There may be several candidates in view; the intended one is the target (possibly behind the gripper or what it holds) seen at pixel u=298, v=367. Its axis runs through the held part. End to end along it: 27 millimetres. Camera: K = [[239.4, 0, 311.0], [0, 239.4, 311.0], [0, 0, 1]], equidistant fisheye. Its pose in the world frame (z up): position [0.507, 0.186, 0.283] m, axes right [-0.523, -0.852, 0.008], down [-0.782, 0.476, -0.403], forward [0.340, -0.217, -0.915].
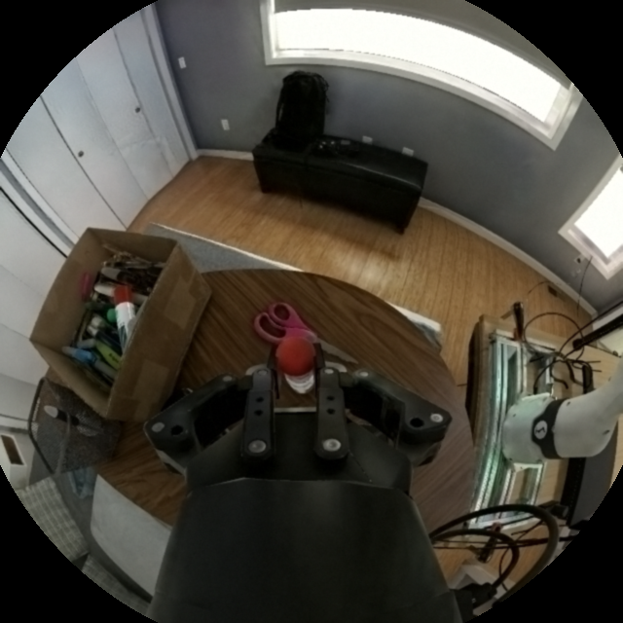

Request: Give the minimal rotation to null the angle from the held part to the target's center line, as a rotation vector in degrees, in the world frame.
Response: [2, 6, 0]

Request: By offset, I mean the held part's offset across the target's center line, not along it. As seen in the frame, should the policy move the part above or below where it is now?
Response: Below

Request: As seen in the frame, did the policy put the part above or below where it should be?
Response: Above

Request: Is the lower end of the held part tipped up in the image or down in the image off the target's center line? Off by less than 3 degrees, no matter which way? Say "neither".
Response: Up

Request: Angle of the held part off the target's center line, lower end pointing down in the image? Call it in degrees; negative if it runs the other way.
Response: -5.8

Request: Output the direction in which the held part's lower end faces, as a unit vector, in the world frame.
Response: [0.10, -0.03, -0.99]

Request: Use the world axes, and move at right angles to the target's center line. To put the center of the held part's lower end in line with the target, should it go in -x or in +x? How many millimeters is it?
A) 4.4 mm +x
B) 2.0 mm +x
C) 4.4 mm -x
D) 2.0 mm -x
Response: C
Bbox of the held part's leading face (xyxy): [279, 343, 314, 377]
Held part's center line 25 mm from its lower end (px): (295, 356)
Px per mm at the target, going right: 1.3
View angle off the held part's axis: 6.5 degrees
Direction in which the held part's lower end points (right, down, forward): [-0.03, 0.31, 0.95]

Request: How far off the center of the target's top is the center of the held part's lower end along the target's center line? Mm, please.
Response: Can't tell exactly from nearly end-on: about 4 to 23 mm. A side view would settle it.
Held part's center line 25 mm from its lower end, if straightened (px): (295, 352)
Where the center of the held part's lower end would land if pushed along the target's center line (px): (297, 362)
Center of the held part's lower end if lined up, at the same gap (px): (298, 366)
